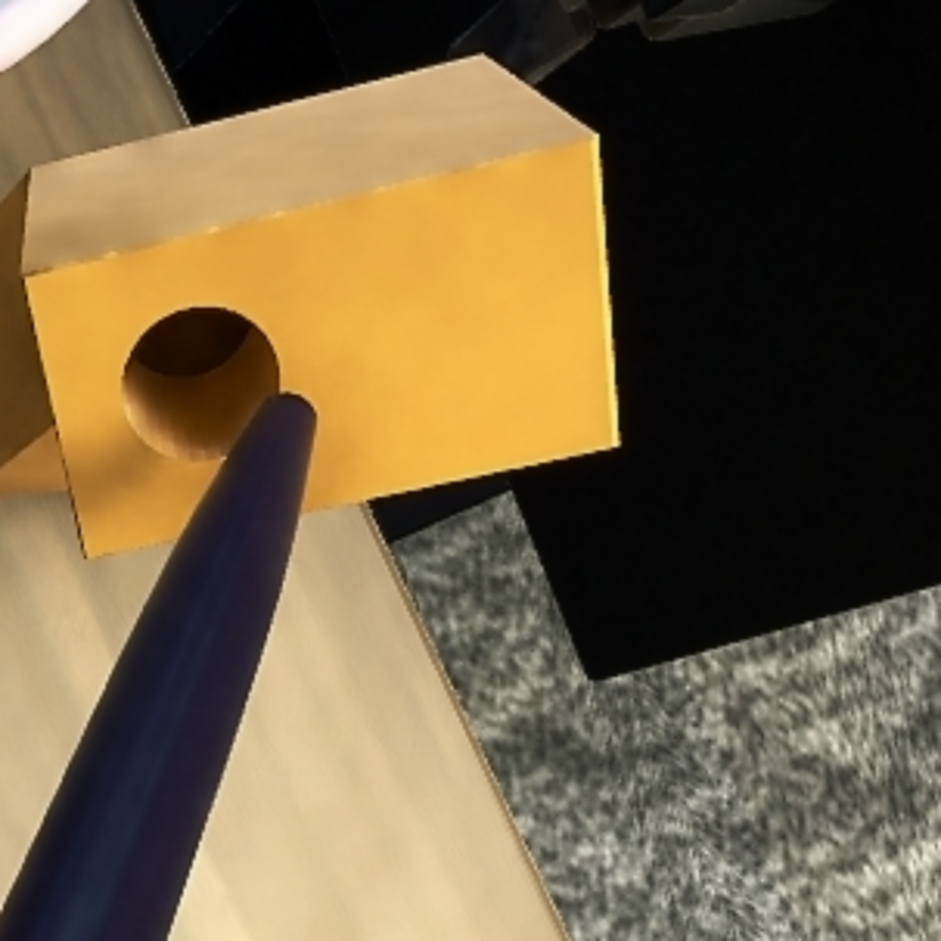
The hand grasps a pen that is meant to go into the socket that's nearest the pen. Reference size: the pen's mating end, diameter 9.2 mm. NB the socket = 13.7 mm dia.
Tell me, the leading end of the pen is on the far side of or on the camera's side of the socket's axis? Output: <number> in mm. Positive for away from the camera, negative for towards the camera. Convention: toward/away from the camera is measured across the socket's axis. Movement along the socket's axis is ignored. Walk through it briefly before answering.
Leading end at (287, 419), socket at (200, 385)
Gap along the axis ≈ 7.4 mm
Pushed straight in, it lands at (278, 392)
Its miss has a component of 30.2 px away from the camera
Scale that way ≈ 11.12 px/mm
Offset = 30.2 / 11.12 = 2.7 mm
So: 2.7
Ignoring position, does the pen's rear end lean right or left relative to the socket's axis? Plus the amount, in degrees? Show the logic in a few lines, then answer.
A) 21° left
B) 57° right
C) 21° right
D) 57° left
Leading end at (287, 419)
50 mm back along its center line: (120, 835)
If it were straight, that would be at (372, 676)
The difference has a component of 289.8 px left
At about 16.05 px/mm, that's 289.8 / 16.05 = 18.1 mm
Its rear end leans asin(18.1 / 50) = 21° that way, so its leading end points right
So: A
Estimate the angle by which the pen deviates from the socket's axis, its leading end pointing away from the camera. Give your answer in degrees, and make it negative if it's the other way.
-11
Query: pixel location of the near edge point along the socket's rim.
(179, 310)
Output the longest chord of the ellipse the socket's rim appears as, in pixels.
162
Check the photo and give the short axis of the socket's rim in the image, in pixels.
151
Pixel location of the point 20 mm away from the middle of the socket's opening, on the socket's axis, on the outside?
(216, 461)
